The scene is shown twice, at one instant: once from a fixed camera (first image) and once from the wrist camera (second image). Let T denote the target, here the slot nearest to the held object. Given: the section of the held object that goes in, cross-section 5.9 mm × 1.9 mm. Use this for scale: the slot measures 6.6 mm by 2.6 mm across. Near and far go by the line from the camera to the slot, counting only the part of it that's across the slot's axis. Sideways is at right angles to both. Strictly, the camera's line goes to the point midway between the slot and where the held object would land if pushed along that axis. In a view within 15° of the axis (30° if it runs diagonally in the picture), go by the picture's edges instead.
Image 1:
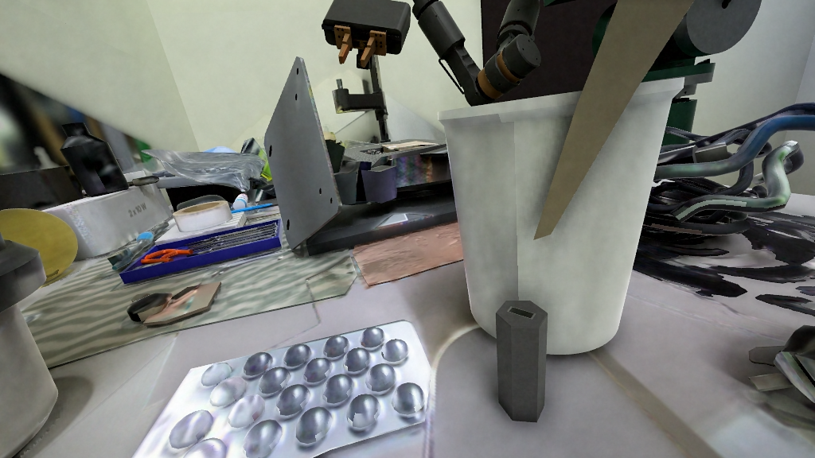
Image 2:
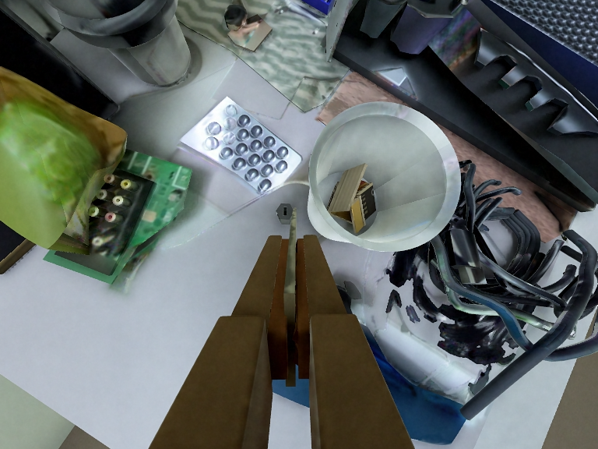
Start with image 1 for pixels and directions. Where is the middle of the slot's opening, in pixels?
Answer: (521, 312)
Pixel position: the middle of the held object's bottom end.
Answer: (535, 239)
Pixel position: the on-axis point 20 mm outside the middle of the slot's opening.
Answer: (521, 253)
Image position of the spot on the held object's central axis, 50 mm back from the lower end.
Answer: (637, 46)
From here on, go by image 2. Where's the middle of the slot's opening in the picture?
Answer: (285, 211)
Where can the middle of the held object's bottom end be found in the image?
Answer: (295, 208)
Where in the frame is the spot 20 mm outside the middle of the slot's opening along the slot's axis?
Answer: (284, 206)
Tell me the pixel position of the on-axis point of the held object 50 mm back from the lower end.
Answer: (294, 230)
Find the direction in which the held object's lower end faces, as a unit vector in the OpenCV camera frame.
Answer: [-0.01, -0.28, 0.96]
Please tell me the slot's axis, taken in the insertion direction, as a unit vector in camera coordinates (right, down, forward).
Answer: [-0.05, 0.11, 0.99]
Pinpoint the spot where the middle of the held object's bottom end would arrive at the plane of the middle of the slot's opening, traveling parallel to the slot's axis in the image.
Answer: (294, 213)
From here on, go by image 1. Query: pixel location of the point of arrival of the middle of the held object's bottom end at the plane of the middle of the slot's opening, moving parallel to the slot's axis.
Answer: (534, 301)
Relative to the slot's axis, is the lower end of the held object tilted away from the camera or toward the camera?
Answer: Away
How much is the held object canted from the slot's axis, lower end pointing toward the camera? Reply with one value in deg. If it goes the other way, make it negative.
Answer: -9
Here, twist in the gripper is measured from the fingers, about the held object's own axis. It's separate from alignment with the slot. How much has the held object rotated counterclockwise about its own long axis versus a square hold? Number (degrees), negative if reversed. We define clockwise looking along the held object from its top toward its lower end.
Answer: 0
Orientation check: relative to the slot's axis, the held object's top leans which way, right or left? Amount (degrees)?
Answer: Right, 21 degrees
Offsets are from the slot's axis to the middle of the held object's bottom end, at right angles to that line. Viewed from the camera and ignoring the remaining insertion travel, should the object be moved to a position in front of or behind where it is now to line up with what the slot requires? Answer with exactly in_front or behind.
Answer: in_front
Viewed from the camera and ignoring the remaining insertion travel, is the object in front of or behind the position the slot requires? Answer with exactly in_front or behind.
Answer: behind
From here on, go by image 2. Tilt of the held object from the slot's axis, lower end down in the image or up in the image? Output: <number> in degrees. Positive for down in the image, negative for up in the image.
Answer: -23
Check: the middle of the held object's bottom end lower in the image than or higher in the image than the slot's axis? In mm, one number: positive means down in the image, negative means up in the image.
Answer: 2
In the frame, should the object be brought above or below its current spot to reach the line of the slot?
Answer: Above
